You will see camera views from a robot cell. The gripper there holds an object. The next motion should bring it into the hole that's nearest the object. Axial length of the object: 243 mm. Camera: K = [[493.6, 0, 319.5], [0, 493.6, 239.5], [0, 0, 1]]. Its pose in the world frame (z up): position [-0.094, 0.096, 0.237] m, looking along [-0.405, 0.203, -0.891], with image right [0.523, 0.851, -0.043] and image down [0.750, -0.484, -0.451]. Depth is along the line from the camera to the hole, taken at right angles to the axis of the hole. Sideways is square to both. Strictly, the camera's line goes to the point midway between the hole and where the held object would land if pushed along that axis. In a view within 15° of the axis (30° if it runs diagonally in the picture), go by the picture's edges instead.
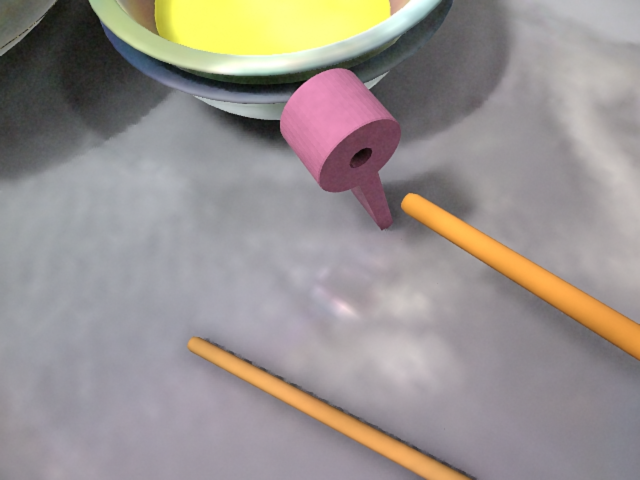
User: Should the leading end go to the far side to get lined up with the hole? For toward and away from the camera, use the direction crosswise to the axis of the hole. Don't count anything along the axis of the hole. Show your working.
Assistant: Leading end at (406, 200), hole at (360, 158)
Gap along the axis ≈ 23.9 mm
Pushed straight in, it lands at (361, 146)
Its miss has a component of 8.1 px to the near side
Scale that way ≈ 1.51 px/mm
Offset = 8.1 / 1.51 = 5.4 mm
Final answer: yes
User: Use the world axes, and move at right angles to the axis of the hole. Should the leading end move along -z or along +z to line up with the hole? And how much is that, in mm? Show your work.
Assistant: Move right ≈ -2.5 mm, along [0.00, 0.91, 0.40]
Move to the far side ≈ 5.4 mm, along [0.00, 0.40, -0.91]
z: -2.5 × 0.4 + 5.4 × -0.91 = -5.9 mm
Final answer: -z, 5.9 mm
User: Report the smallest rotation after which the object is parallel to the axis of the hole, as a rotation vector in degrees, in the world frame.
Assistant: [0, 10, -14]
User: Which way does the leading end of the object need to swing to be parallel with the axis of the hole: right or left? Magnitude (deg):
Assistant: right, 17 degrees
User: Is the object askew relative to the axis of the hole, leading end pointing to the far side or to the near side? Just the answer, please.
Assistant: far side
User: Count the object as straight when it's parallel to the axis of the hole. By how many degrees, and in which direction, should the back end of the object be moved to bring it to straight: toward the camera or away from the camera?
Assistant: 4°, away from the camera
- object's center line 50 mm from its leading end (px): (565, 297)
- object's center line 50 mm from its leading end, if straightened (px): (522, 340)
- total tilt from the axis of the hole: 18 degrees
